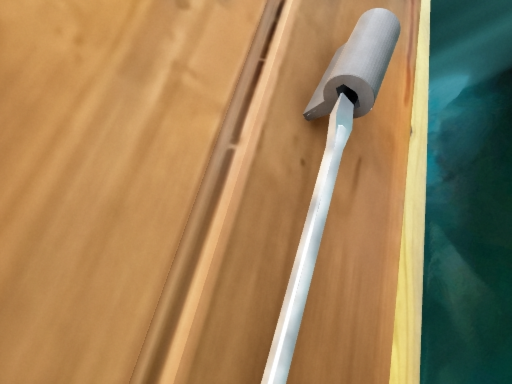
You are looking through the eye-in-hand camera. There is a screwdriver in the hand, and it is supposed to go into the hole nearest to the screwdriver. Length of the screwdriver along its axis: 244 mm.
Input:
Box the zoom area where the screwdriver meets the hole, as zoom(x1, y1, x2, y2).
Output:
zoom(300, 60, 400, 160)
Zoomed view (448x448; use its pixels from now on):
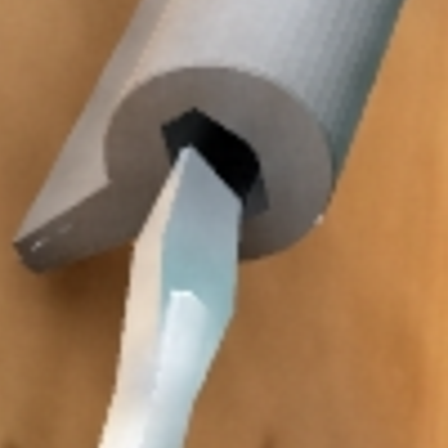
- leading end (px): (211, 175)
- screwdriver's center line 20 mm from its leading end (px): (165, 352)

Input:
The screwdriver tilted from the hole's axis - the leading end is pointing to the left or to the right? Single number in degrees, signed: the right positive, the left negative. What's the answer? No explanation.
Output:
-7

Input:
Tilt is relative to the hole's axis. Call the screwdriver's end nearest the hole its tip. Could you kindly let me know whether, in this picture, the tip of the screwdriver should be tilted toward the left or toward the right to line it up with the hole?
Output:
The tip should be tilted toward the right.

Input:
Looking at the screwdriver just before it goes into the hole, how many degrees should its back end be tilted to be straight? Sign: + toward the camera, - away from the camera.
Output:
+7°
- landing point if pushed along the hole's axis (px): (217, 161)
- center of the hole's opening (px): (215, 167)
